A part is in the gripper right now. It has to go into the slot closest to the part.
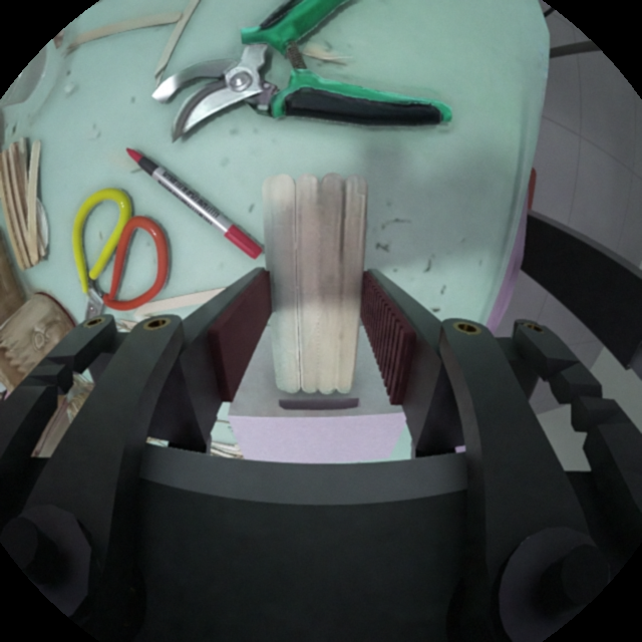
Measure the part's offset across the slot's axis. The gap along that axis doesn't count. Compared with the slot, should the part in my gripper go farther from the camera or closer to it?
It should go closer to the camera.
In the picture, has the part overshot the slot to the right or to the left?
It has overshot to the left.
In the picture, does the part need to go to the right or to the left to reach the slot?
It needs to go to the right.
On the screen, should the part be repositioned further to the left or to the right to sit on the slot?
It should be repositioned further to the right.
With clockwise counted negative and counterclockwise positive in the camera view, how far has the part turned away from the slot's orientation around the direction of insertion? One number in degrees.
-3°
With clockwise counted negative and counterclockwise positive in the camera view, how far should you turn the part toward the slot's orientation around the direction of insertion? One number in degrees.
+3°
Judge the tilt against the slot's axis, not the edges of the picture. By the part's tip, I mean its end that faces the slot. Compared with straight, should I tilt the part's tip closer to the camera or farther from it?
Farther from the camera.
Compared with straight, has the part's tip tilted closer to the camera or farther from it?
Closer to the camera.
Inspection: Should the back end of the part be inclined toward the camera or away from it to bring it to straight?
The back end should be inclined 7° toward the camera.
